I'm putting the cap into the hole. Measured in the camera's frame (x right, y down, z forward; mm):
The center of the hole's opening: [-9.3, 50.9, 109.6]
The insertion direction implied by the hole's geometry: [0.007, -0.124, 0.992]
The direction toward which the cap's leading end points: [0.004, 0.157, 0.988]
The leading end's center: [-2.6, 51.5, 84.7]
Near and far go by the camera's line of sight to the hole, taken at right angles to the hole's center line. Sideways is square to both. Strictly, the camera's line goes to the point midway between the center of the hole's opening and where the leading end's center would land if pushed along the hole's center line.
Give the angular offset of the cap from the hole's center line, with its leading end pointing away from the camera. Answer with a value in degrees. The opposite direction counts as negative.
+16
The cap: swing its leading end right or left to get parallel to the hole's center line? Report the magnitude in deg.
1 deg left
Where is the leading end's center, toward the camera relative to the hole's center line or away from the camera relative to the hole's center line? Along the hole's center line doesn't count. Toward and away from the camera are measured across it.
Toward
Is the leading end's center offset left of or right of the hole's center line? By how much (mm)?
6.6 mm right
